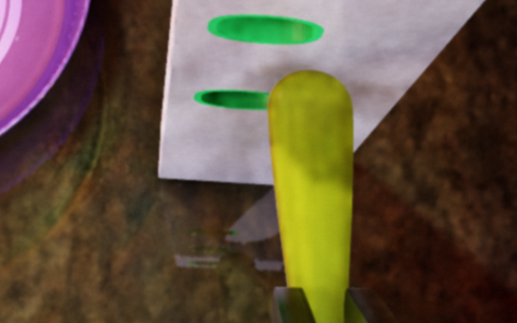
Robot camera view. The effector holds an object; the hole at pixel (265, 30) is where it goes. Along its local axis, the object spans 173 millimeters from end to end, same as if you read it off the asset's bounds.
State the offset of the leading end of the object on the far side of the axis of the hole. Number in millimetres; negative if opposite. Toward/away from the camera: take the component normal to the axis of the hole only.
14.6
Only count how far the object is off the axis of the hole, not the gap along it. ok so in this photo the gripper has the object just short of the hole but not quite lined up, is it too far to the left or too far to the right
too far to the right
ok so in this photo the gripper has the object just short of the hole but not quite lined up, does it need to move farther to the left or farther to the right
farther to the left
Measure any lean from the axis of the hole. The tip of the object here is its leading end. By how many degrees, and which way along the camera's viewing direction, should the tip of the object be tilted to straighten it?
7° away from the camera
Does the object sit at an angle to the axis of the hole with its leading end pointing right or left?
Left
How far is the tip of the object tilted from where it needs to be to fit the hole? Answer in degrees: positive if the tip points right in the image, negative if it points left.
-2°
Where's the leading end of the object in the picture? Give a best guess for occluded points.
(308, 70)
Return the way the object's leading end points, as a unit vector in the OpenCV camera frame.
[-0.01, -0.99, 0.14]
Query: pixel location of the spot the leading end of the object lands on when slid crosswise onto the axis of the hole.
(265, 44)
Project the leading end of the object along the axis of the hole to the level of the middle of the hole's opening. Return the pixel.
(308, 57)
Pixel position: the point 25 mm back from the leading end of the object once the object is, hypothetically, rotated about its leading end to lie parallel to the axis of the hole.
(308, 156)
